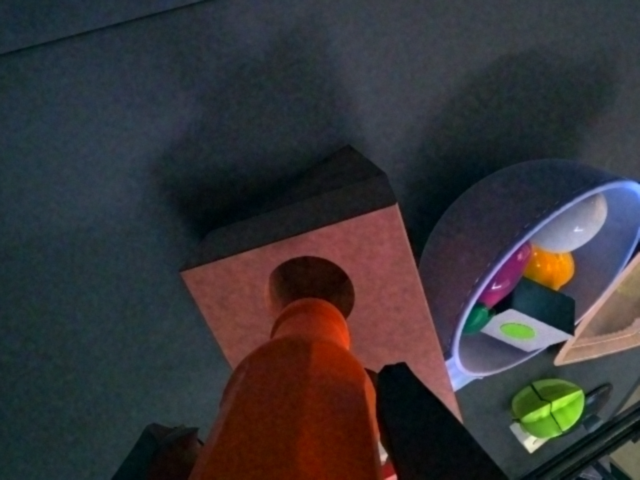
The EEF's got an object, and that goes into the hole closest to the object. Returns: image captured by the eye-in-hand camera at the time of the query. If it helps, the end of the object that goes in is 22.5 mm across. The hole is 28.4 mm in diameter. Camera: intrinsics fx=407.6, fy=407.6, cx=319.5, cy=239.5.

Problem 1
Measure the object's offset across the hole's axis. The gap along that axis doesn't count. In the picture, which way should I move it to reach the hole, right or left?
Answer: left

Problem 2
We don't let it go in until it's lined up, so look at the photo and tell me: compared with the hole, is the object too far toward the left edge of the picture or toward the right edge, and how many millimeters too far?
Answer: Toward the right edge, 1.8 mm

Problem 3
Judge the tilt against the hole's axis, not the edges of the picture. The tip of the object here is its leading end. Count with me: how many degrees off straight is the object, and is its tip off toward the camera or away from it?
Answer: 13.0 degrees, away from the camera.
